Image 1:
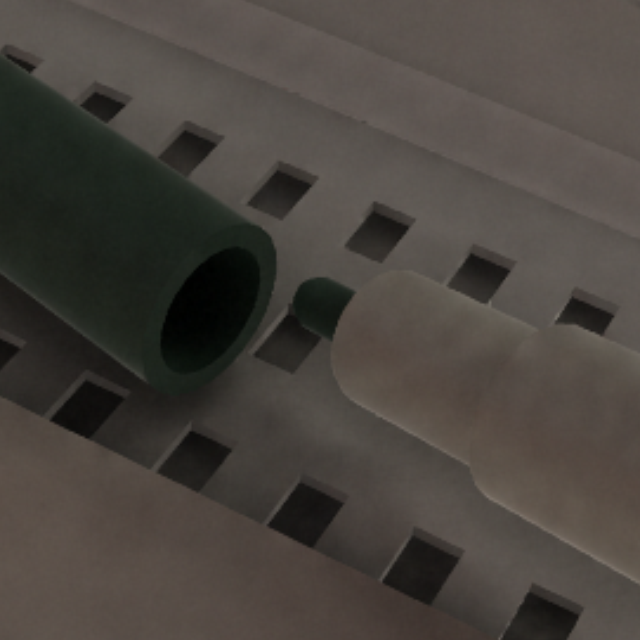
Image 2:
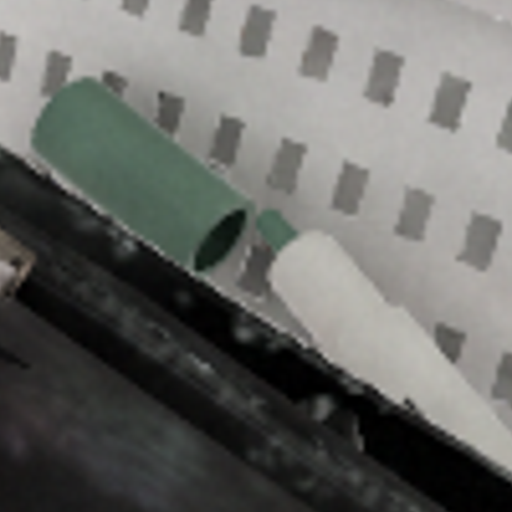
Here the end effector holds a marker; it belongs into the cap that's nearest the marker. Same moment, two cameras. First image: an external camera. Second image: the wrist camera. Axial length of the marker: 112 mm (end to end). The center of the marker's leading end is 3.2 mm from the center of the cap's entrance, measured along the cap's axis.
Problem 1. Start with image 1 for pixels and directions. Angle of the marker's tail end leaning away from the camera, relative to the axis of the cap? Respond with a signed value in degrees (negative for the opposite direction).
-15

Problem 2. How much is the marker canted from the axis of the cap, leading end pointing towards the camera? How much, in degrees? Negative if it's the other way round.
-15

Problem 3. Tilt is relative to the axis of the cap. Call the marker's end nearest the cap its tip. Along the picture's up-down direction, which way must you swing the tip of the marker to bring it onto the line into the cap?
Upward

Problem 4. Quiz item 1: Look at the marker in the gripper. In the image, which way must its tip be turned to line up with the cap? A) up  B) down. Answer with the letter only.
A

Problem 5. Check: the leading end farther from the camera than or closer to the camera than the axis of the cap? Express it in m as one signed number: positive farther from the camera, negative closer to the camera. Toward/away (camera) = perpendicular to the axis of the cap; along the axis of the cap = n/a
0.005

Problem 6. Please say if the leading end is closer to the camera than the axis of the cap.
No
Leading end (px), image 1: x=304, y=296
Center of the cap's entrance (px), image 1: x=211, y=311
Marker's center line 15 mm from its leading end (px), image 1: x=446, y=369
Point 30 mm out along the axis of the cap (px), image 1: x=533, y=539
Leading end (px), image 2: x=263, y=214
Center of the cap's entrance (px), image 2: x=220, y=240
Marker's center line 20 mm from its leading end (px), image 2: x=351, y=321
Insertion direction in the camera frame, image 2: [-0.77, -0.61, 0.21]
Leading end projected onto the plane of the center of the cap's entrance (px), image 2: x=244, y=200
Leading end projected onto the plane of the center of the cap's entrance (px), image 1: x=273, y=275

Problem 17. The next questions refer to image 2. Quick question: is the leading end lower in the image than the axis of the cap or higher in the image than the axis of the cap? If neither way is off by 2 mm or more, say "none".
Higher

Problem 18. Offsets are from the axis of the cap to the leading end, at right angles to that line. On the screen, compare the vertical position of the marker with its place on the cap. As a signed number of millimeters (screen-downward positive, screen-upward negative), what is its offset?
-6 mm
